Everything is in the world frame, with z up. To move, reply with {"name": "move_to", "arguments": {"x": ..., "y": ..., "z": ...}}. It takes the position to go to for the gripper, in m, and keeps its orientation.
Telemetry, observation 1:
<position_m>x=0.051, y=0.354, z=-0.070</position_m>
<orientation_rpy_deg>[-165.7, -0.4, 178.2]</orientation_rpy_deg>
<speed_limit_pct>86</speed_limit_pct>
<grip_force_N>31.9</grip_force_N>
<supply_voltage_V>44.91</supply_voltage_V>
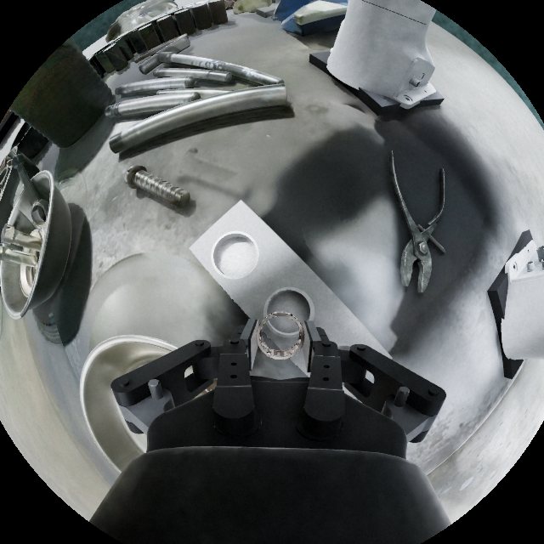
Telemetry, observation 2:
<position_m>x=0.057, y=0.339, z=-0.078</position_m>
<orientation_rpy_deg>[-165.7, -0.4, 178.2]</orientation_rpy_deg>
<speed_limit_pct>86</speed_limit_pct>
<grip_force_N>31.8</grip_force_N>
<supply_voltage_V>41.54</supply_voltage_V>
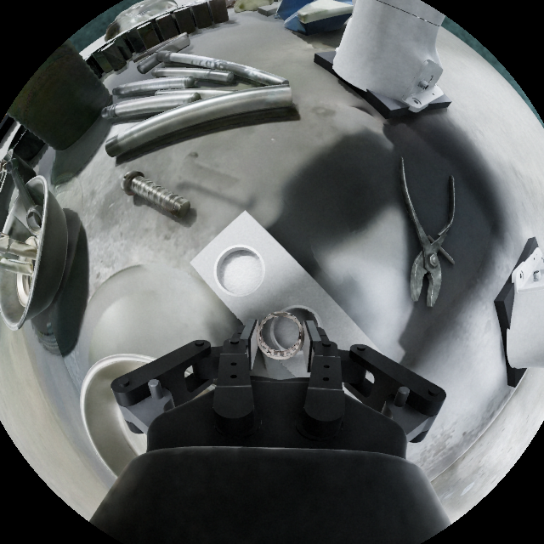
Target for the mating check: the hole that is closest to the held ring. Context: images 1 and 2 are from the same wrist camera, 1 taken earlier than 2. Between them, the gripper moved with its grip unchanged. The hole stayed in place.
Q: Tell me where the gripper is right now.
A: x=0.057, y=0.339, z=-0.078

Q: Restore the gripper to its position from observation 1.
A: {"name": "move_to", "arguments": {"x": 0.051, "y": 0.354, "z": -0.070}}

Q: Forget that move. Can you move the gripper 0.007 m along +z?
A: {"name": "move_to", "arguments": {"x": 0.057, "y": 0.339, "z": -0.071}}

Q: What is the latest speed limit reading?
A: 86%
